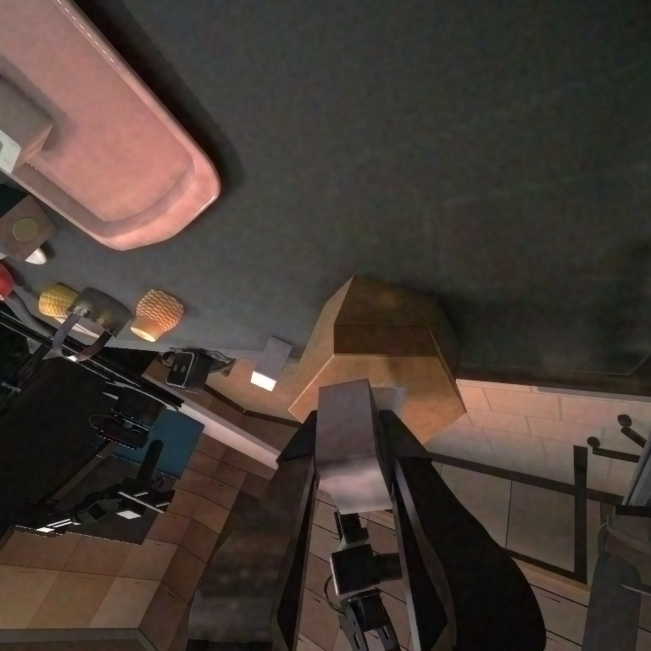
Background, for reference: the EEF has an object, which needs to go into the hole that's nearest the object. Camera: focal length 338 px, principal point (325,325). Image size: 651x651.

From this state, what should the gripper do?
Tilt the object's rear end 3° to the far side, pivoting on its leading end. Roll it 16° clockwise, as seen from its rear end. Move the object 11.5 mm right and 23.7 mm to the far side. Then push it straight in.
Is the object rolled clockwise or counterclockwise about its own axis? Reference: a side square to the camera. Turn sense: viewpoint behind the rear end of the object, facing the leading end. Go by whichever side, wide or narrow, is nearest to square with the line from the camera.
counterclockwise
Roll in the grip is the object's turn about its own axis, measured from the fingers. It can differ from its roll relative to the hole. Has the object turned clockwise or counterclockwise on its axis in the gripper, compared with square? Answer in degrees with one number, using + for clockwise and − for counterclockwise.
-15
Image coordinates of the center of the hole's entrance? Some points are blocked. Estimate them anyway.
(377,411)
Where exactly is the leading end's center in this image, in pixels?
(353,409)
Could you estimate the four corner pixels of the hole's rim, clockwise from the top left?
(357,386), (405,387), (395,433), (353,432)
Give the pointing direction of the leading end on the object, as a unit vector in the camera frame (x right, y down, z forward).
[0.03, -0.58, 0.81]
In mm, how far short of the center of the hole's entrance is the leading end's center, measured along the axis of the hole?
15.4 mm
